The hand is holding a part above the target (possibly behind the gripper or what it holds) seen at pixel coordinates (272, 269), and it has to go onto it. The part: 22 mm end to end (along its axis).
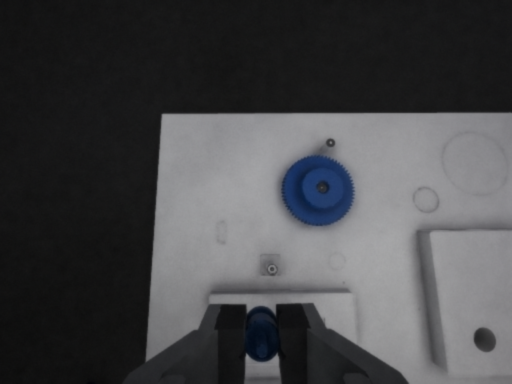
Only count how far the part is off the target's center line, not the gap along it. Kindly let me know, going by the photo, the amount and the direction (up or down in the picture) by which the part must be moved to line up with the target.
Up, 7 mm
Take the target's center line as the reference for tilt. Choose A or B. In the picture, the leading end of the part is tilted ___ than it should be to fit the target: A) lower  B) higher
A
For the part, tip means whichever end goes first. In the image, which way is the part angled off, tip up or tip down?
Tip down
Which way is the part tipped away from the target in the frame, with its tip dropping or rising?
dropping
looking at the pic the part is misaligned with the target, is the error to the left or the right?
to the left
